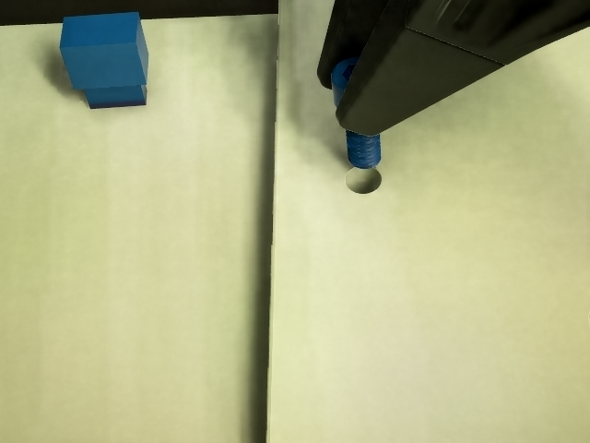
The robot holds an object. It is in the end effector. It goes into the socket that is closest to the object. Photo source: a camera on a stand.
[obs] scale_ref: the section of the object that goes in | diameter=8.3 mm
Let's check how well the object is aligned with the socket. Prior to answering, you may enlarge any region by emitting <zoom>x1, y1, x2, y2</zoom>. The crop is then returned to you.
<zoom>320, 120, 420, 220</zoom>
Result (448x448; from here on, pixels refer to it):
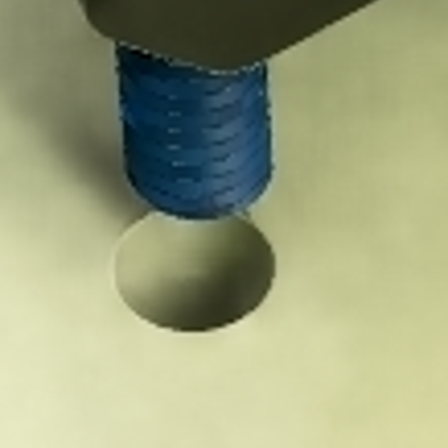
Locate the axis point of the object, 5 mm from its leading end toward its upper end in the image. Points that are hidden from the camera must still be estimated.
(195, 108)
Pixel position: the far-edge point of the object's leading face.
(198, 117)
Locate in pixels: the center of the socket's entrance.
(193, 266)
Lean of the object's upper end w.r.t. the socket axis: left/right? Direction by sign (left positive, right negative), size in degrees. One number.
2
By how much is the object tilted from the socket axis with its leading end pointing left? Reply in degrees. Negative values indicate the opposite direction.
-2
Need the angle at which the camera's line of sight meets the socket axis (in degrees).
39
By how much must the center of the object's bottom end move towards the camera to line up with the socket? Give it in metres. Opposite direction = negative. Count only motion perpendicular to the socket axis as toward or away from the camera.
0.0040
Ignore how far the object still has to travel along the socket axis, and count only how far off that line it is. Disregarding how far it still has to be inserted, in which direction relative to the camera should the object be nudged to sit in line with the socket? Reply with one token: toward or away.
toward
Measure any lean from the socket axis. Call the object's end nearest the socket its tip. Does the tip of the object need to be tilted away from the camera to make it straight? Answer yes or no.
yes
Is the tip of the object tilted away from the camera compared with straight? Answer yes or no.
no
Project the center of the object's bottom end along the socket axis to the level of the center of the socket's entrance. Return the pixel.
(200, 210)
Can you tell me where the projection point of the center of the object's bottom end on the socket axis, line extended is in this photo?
(192, 227)
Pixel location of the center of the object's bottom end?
(199, 171)
